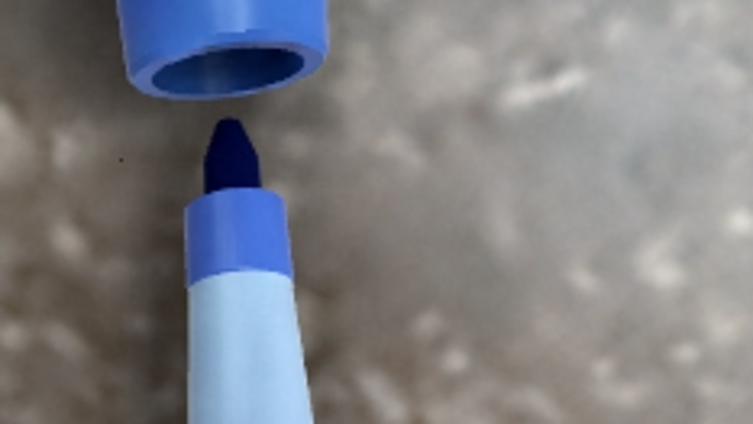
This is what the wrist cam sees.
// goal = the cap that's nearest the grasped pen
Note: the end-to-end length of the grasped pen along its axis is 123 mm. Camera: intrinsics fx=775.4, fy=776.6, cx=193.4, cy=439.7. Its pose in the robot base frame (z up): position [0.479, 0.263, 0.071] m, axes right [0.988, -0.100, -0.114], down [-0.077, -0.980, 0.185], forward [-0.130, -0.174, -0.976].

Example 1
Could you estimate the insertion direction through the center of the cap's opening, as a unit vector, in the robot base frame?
[0.00, 1.00, 0.00]
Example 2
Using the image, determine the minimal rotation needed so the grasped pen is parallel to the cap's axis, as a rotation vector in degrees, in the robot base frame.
[16, 0, 0]
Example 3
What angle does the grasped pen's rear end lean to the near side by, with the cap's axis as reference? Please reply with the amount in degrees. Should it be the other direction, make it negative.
16
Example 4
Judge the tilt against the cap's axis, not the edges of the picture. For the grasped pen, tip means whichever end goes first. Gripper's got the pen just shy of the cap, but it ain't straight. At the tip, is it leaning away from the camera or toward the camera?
Away
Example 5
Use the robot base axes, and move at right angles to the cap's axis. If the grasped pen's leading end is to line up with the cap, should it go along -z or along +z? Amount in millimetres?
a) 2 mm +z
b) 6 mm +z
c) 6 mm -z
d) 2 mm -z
a
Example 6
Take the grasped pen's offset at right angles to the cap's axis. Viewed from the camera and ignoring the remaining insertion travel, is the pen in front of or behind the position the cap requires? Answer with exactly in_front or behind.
behind
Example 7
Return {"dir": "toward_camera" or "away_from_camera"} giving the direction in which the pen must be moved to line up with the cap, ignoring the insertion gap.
{"dir": "toward_camera"}
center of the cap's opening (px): (227, 73)
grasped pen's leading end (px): (228, 120)
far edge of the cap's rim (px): (229, 93)
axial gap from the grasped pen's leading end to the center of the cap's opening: 3 mm
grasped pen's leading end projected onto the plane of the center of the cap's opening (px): (224, 80)
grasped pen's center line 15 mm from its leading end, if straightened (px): (245, 318)
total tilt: 16°
